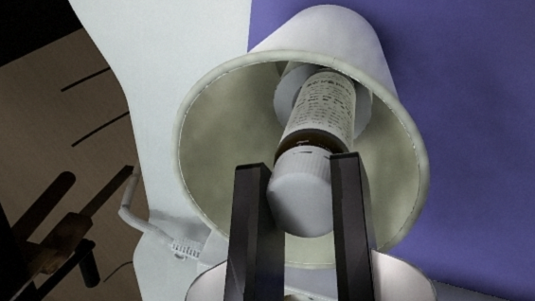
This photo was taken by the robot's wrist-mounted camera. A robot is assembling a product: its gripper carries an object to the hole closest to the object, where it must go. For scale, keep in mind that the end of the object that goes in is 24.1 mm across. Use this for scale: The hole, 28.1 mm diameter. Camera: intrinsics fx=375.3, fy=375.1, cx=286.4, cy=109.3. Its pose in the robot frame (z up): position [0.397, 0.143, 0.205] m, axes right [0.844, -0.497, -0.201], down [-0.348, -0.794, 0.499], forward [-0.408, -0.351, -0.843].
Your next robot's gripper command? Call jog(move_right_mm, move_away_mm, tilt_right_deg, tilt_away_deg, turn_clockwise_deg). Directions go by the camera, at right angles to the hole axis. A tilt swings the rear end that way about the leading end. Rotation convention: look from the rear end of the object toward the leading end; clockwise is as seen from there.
jog(-1.7, 10.6, 0, 5, 0)

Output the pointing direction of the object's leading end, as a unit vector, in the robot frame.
[-0.06, -0.08, -1.00]

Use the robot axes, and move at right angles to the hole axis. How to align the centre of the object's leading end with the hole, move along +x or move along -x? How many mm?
-x, 8 mm

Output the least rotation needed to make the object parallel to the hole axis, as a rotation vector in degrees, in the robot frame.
[4, -3, 0]
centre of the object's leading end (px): (328, 92)
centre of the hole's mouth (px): (321, 107)
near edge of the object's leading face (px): (334, 67)
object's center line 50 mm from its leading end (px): (314, 149)
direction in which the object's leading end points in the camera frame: [0.19, -0.42, 0.89]
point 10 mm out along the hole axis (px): (318, 118)
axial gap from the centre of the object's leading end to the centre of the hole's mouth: 3 mm
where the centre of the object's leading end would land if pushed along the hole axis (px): (329, 89)
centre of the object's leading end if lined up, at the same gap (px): (320, 111)
